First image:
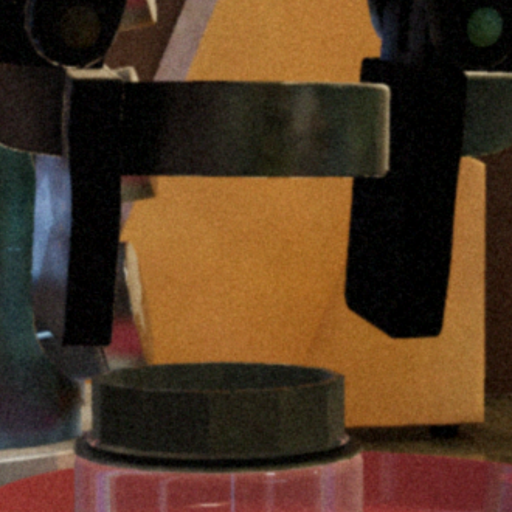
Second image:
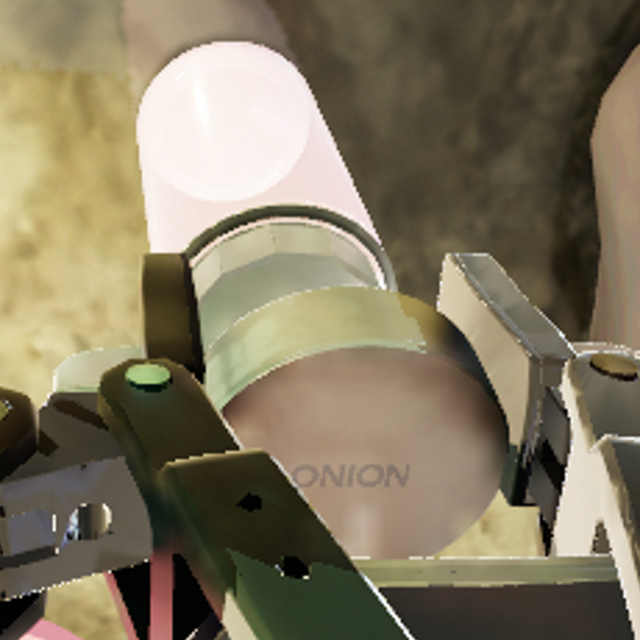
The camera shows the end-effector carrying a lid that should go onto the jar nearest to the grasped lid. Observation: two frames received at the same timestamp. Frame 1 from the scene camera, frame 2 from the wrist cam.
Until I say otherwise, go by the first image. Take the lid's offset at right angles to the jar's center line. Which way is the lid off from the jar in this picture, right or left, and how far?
Right, 2.8 mm
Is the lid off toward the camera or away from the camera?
toward the camera
